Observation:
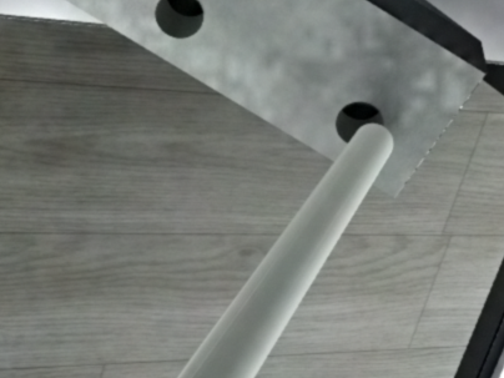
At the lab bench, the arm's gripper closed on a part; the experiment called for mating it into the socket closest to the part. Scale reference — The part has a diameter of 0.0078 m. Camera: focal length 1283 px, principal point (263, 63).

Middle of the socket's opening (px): (359, 124)
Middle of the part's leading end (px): (373, 142)
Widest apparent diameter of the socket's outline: 48 px
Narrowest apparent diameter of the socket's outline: 44 px
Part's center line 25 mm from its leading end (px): (346, 183)
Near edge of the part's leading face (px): (374, 123)
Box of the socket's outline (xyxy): [335, 101, 384, 146]
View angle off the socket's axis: 23 degrees
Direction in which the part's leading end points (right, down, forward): [0.27, -0.23, 0.94]
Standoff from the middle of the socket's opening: 5 mm
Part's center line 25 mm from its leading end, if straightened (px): (372, 199)
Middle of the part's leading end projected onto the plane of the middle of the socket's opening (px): (373, 133)
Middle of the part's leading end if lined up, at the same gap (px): (359, 133)
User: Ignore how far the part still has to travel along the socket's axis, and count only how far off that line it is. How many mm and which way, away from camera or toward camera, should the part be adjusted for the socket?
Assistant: 2 mm toward the camera.
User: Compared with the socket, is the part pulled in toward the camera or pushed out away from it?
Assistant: Pushed out
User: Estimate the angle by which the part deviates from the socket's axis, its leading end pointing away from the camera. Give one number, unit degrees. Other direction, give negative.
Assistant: +6
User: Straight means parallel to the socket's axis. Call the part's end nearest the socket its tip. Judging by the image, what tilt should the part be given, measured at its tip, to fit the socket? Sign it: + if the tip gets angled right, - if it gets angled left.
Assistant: -11°
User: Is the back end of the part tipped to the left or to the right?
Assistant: left
